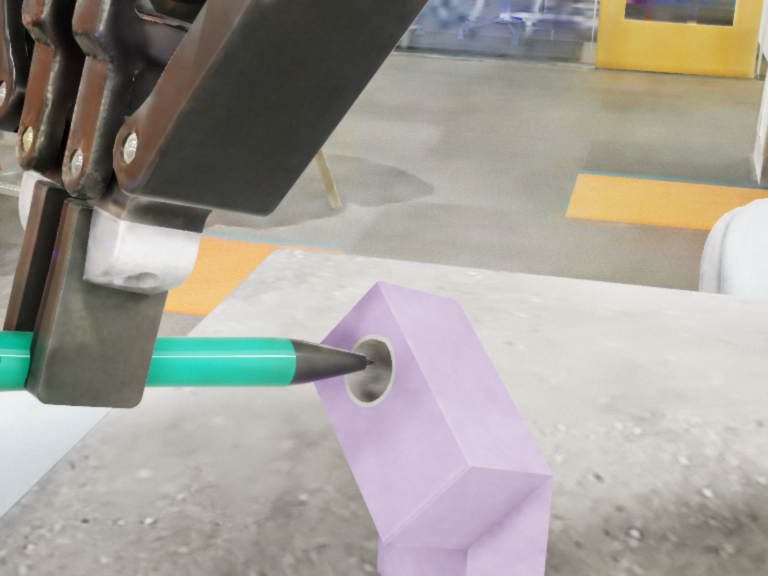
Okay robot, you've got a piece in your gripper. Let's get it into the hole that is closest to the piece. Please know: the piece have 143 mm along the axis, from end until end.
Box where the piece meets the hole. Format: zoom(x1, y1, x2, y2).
zoom(250, 250, 460, 460)
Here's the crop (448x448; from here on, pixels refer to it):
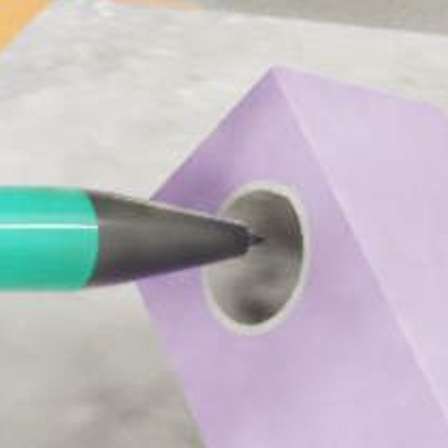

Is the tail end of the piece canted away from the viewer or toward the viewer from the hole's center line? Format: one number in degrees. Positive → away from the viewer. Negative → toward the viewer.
+7

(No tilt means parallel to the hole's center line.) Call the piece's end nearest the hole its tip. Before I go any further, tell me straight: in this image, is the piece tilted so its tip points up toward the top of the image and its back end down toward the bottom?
Yes

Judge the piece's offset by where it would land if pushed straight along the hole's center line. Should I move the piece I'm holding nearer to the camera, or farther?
I should move it farther.

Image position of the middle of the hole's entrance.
[255, 255]

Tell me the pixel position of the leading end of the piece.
[261, 239]

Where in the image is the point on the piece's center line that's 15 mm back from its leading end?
[144, 239]

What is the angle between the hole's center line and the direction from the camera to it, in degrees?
46

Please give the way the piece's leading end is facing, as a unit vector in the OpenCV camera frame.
[0.80, 0.04, 0.60]

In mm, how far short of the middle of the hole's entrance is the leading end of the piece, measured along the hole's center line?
1.7 mm

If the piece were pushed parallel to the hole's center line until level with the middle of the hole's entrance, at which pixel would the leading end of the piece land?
[272, 241]
